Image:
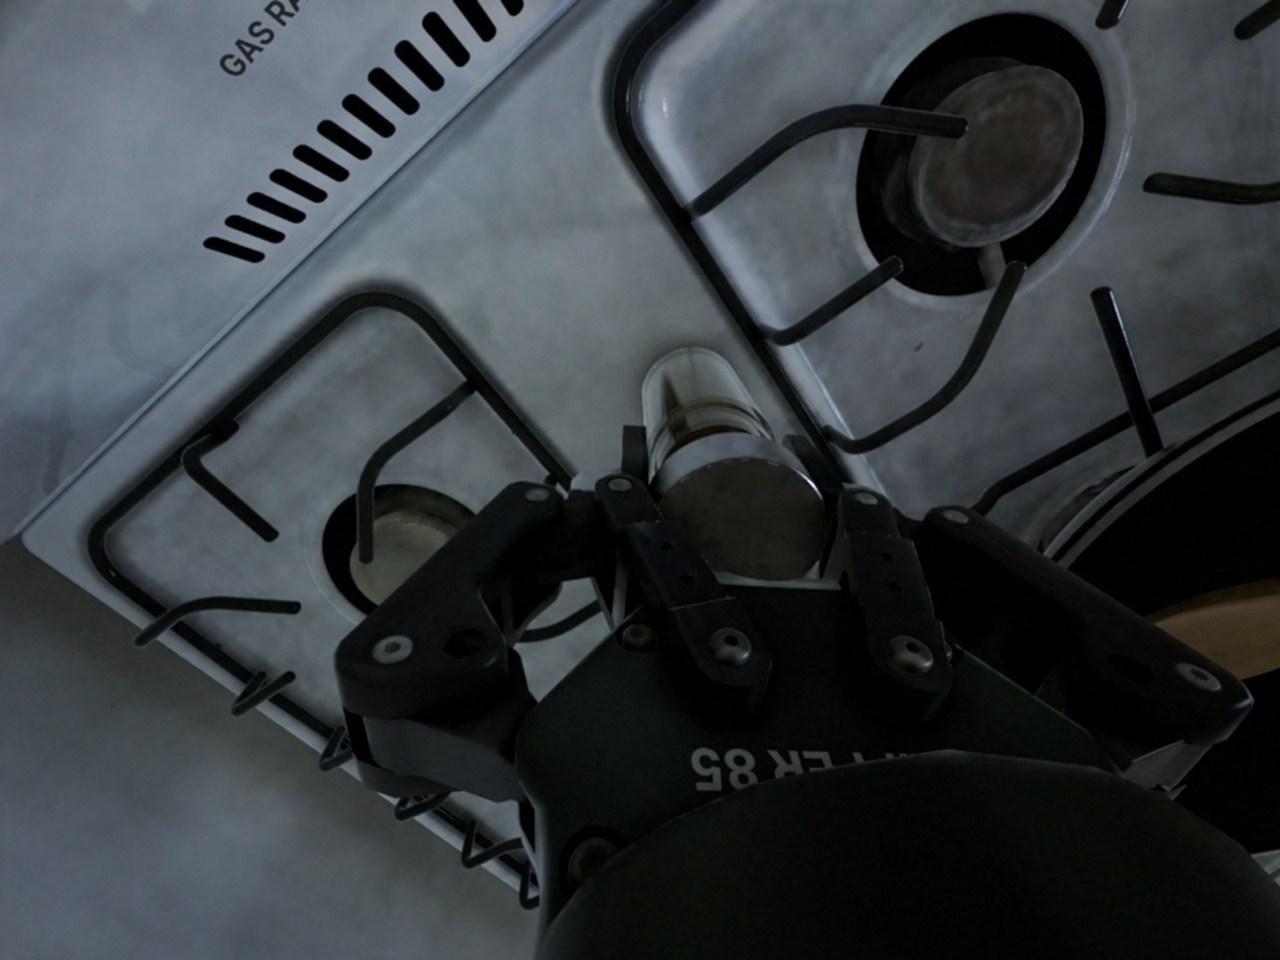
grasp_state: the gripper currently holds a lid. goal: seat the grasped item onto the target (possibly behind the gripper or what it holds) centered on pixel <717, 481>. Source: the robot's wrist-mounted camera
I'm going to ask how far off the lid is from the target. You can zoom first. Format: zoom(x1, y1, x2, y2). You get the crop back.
zoom(590, 340, 910, 660)
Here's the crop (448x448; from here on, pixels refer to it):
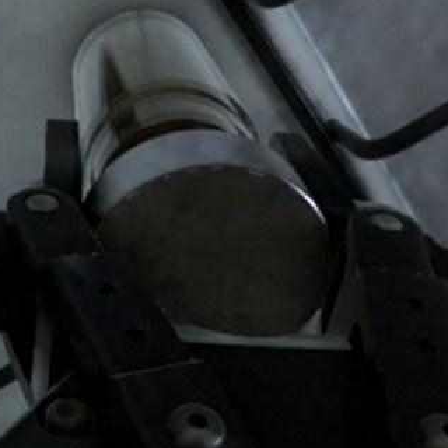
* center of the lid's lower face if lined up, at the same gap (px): (192, 244)
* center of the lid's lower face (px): (191, 237)
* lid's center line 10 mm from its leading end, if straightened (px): (200, 264)

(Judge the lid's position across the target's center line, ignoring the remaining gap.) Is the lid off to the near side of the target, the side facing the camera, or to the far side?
near
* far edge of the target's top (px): (201, 271)
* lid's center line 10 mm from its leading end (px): (201, 266)
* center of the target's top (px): (177, 197)
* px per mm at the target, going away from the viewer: 4.2
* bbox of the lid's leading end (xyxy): [73, 128, 310, 331]

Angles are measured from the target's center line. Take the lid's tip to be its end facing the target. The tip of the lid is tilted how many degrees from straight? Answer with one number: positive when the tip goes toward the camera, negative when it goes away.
+2.7°

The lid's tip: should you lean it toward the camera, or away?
away
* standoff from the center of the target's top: 20.7 mm
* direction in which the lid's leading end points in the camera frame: [-0.03, -0.47, 0.88]
